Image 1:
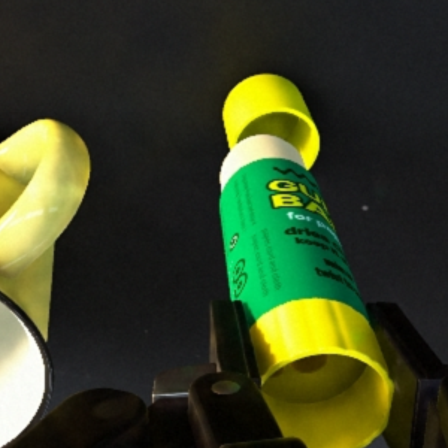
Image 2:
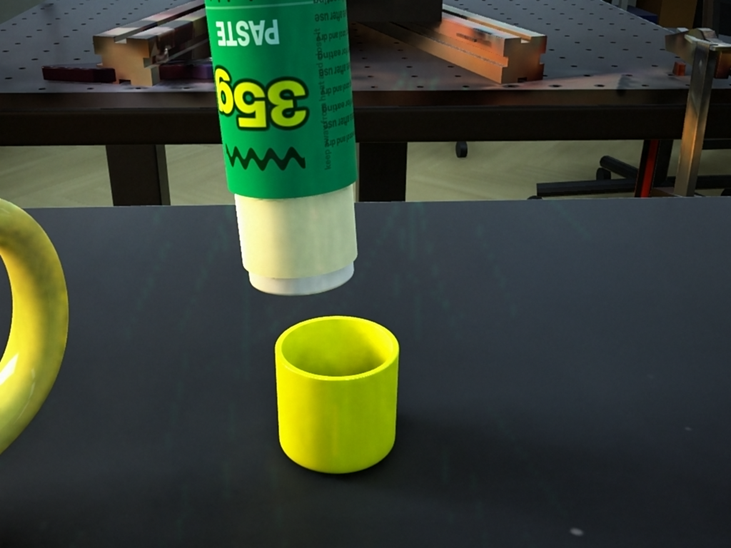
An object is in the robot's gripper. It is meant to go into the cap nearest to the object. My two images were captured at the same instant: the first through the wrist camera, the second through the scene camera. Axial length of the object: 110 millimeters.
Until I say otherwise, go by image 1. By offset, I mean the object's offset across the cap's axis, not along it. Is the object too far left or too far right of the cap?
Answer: left
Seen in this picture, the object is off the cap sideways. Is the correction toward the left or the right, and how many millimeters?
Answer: Toward the right, 6.5 mm
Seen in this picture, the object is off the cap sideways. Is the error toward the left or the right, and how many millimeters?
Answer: Toward the left, 6.5 mm
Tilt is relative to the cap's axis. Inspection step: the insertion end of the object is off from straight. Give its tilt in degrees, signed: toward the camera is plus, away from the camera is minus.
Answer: -7°
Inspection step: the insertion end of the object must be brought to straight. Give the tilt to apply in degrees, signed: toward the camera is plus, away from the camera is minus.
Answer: 7°
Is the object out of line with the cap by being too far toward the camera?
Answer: Yes
